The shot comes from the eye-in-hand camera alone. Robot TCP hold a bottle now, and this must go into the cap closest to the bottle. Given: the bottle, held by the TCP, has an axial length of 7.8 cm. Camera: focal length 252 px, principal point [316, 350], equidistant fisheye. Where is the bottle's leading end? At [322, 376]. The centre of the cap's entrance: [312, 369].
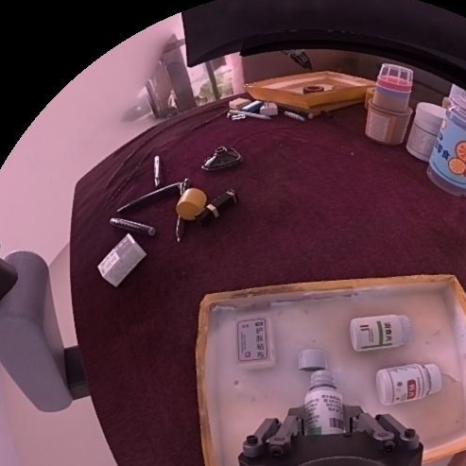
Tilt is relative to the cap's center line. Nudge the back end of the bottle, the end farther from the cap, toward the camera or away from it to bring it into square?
Away from it
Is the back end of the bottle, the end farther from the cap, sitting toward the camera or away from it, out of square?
Toward the camera
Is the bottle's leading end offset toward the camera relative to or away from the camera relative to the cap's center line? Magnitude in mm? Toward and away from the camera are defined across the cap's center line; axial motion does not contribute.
Hard to tell from this view: somewhere between 16 mm toward and 8 mm away. I'd look again from closer, or from another side.
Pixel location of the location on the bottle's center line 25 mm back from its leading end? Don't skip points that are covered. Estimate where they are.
[323, 399]
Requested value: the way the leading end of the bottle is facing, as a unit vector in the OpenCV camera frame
[-0.03, -0.79, 0.61]
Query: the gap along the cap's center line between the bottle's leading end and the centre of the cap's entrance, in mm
8 mm
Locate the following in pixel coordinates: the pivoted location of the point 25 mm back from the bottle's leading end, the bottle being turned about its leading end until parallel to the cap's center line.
[323, 402]
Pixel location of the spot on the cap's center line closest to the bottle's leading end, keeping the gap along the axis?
[312, 377]
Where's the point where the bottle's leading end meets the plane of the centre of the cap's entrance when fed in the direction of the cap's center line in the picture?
[321, 367]
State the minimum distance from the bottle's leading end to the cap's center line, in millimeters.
11 mm
